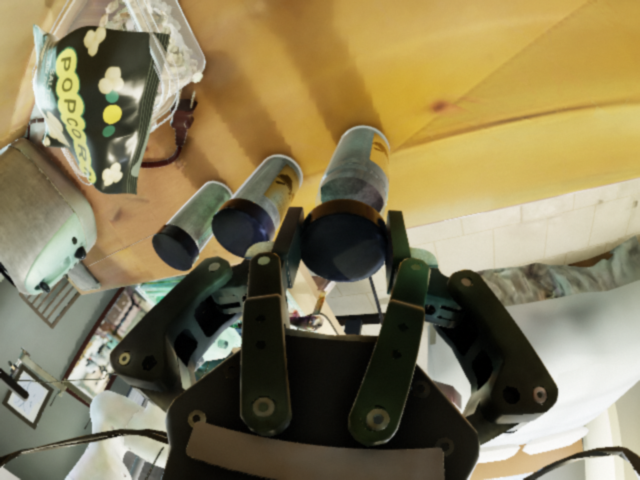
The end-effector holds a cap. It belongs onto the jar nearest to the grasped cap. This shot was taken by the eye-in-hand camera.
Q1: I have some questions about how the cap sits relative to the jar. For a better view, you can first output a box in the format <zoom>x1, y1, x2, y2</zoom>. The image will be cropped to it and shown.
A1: <zoom>220, 110, 400, 290</zoom>
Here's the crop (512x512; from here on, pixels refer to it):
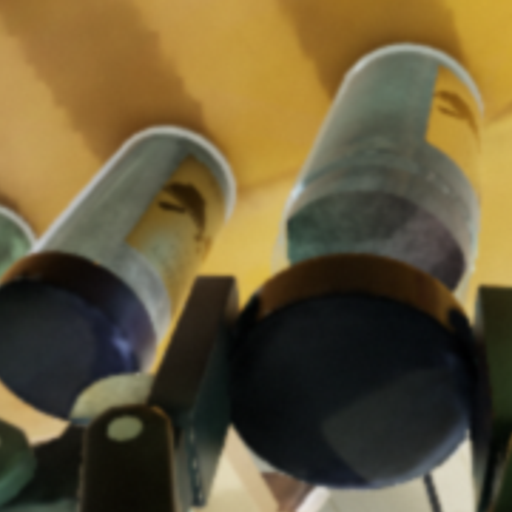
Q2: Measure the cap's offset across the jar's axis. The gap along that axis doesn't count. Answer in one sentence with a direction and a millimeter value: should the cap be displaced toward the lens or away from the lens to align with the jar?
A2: It should be displaced 5.2 mm toward the lens.
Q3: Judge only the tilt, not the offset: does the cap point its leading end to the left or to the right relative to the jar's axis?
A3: Left
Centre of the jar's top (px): (374, 256)
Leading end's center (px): (353, 357)
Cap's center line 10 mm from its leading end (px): (351, 393)
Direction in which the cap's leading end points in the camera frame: [0.10, -0.63, 0.77]
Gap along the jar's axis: 26.2 mm
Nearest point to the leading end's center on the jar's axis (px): (354, 334)
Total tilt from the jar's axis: 7°
